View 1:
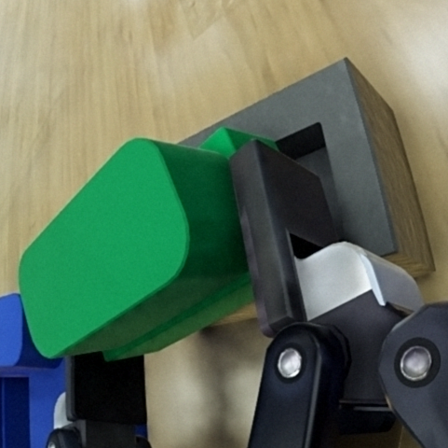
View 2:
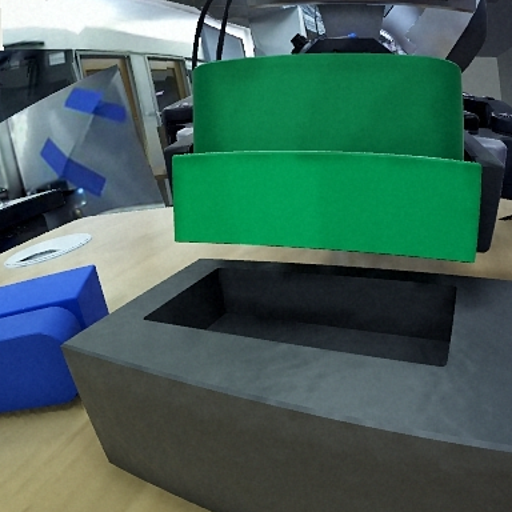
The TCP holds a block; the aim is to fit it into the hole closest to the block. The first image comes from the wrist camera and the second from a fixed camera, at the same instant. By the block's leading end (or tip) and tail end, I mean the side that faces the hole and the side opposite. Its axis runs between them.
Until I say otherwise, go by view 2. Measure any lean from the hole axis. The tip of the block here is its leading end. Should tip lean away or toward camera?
away

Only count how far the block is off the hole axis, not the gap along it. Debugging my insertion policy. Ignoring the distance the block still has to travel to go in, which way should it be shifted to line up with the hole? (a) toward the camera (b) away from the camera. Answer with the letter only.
a

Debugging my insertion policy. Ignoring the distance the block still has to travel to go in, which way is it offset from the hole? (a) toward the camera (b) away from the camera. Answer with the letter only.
b

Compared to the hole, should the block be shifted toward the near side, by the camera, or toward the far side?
Toward the near side, 12.3 mm.

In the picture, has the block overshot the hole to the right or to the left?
It has overshot to the right.

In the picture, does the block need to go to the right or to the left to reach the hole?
It needs to go to the left.

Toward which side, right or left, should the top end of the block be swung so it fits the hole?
left

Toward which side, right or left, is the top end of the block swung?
right
